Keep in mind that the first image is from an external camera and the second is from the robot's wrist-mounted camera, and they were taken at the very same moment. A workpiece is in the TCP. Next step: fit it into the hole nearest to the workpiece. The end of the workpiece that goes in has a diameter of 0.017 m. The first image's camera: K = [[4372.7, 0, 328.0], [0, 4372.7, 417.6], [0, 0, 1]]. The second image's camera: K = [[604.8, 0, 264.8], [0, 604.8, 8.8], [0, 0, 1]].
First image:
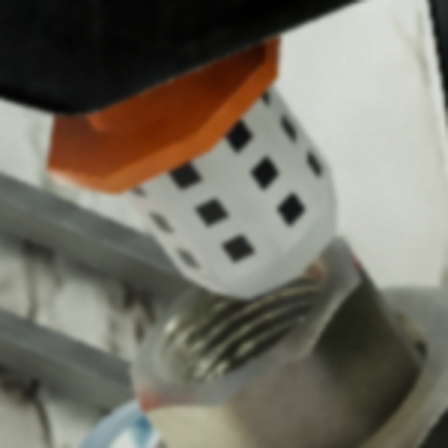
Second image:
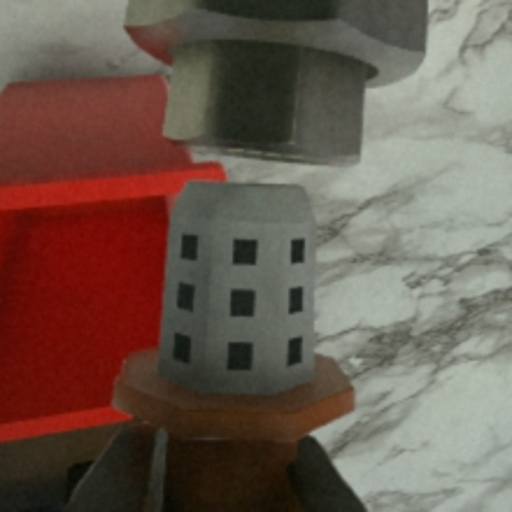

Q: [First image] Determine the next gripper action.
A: Tilt the workpiece's rear end 3° away from the camera, pivoting on its leading end. Move the workpiece 7.1 mm left. Then push it straight in.
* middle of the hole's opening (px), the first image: (238, 315)
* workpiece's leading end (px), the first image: (277, 249)
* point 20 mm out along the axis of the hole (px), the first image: (136, 166)
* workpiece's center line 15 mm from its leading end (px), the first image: (199, 142)
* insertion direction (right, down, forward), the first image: [0.50, 0.73, 0.47]
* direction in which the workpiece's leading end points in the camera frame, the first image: [0.51, 0.69, 0.51]
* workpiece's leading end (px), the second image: (244, 182)
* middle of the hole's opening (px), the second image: (263, 156)
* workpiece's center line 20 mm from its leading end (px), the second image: (234, 364)
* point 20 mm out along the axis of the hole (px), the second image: (246, 318)
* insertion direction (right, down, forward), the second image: [0.11, -0.95, 0.28]
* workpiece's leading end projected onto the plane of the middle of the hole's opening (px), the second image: (247, 151)
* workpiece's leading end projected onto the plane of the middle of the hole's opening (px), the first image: (295, 276)
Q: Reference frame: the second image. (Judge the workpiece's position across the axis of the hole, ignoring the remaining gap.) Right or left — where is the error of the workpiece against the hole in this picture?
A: Left
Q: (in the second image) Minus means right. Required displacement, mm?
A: -2.1 mm
